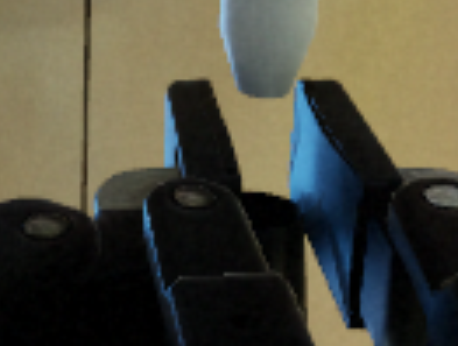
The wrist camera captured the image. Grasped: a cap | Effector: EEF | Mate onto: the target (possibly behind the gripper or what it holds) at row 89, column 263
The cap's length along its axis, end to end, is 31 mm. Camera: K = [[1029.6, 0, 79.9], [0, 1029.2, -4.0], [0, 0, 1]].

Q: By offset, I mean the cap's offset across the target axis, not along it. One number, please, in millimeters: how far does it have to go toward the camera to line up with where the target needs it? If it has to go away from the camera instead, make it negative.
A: -2.5 mm
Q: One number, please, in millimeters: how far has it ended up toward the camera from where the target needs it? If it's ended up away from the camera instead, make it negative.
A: +2.5 mm
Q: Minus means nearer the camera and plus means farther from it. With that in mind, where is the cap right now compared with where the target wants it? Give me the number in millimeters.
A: -2.5 mm
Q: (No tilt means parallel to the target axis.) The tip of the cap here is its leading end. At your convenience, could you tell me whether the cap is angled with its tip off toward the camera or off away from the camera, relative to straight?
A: Away
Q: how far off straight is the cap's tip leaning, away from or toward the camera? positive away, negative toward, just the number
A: +5°
